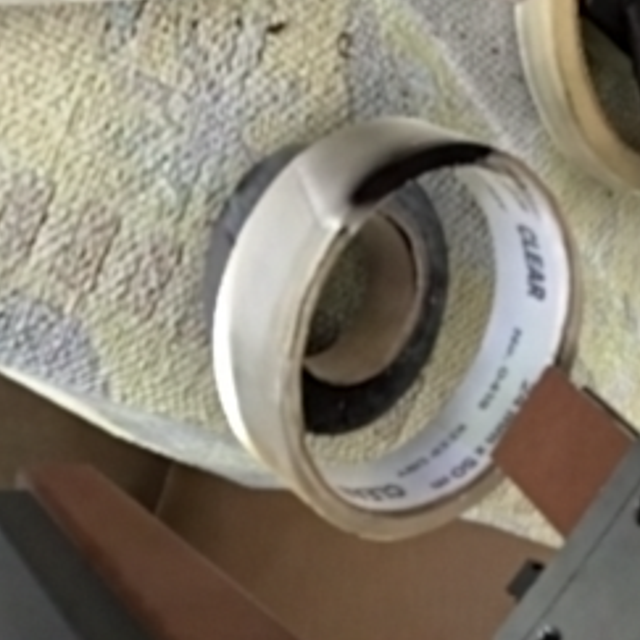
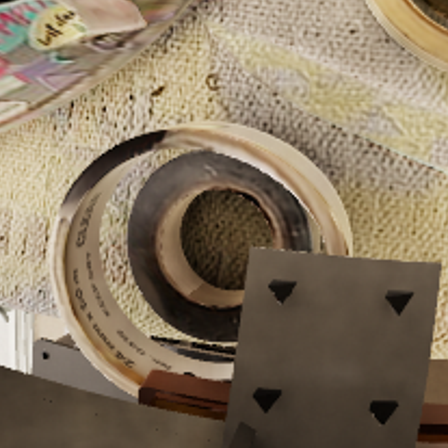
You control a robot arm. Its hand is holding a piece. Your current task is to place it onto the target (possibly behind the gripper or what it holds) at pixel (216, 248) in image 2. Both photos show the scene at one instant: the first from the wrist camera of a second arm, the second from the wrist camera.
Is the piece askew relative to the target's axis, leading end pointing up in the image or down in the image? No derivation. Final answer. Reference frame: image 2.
up
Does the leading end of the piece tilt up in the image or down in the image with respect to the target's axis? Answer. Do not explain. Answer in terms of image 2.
up
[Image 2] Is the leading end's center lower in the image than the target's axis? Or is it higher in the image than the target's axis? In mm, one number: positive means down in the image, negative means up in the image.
+1
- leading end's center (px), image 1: (375, 307)
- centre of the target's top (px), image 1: (354, 296)
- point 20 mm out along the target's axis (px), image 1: (406, 313)
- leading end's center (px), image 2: (212, 254)
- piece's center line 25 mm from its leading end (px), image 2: (192, 276)
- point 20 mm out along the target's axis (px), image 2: (201, 257)
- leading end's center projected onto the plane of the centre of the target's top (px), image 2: (217, 250)
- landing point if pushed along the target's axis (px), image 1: (355, 300)
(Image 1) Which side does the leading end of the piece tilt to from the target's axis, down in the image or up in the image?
up
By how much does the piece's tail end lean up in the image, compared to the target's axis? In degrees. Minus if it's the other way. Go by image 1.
-6
